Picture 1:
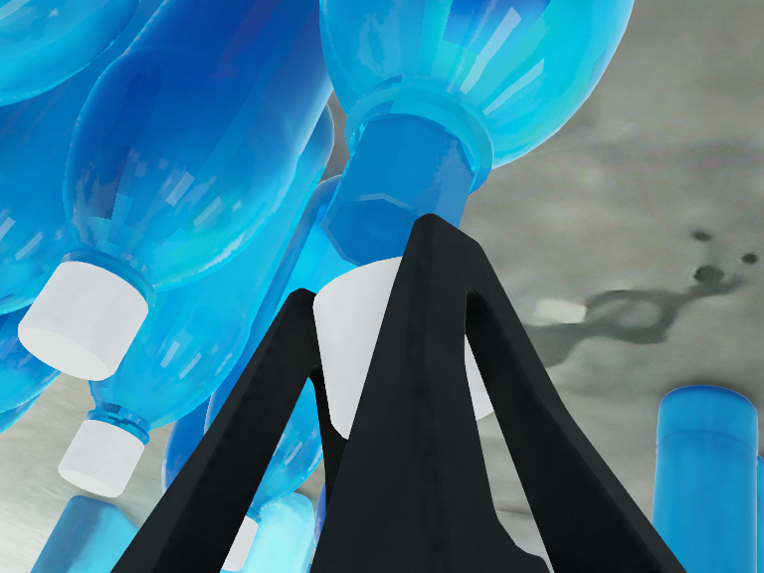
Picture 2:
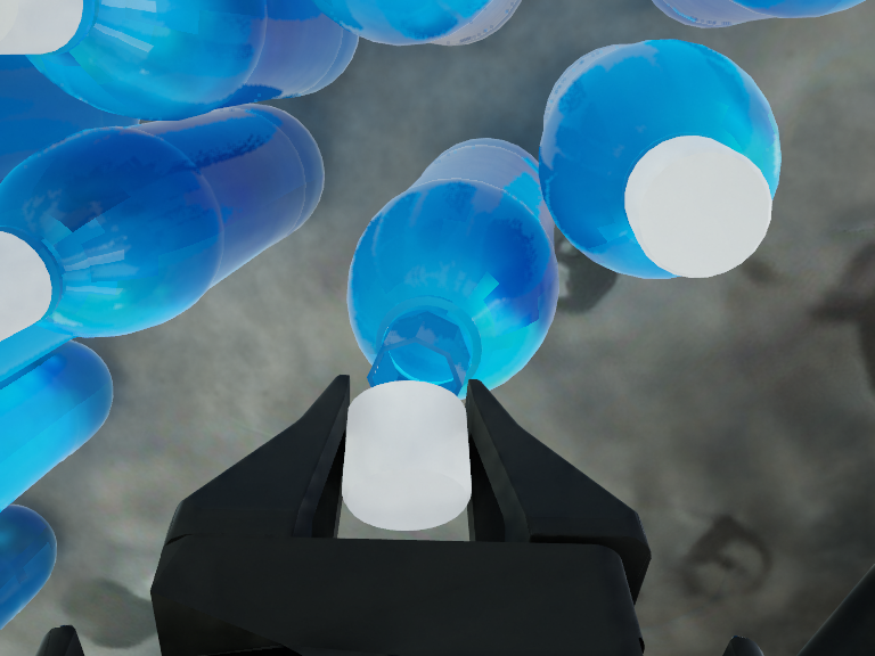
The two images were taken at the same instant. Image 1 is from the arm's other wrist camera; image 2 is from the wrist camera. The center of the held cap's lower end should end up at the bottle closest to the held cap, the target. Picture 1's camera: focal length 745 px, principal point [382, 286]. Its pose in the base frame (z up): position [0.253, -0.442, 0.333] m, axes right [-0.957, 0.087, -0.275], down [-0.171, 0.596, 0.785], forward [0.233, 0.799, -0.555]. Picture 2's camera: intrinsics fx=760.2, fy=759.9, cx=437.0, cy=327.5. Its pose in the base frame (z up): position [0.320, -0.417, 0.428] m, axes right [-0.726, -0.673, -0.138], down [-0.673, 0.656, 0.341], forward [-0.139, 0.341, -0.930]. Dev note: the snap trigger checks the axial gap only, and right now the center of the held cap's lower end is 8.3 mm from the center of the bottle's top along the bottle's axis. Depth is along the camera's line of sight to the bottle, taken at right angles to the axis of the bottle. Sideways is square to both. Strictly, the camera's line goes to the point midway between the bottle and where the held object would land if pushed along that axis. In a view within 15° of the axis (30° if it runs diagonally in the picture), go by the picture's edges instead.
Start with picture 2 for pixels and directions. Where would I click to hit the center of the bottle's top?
[414, 382]
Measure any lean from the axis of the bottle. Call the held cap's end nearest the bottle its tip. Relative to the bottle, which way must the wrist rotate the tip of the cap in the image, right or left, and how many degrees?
Right, 18 degrees
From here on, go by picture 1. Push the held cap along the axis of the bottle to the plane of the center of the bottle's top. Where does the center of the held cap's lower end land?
[406, 259]
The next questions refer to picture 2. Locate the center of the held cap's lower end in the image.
[406, 418]
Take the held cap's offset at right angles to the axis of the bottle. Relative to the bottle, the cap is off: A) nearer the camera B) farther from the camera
B
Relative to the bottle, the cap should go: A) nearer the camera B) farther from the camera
A
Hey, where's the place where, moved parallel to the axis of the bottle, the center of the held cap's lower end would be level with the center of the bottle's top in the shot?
[412, 404]
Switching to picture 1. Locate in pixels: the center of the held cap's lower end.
[394, 294]
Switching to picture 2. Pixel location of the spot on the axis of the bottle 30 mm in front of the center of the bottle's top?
[392, 435]
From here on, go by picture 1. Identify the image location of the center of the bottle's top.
[384, 239]
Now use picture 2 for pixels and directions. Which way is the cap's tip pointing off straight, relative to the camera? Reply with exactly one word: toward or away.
toward
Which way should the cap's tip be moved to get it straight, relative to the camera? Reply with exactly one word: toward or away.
away
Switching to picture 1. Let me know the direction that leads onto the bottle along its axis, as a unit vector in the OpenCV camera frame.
[0.28, -0.78, 0.56]
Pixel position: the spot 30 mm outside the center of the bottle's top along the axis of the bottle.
[334, 374]
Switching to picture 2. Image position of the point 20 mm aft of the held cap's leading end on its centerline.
[407, 486]
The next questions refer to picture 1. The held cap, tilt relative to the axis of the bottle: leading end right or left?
Left
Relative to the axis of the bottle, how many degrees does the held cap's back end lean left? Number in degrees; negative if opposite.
-28
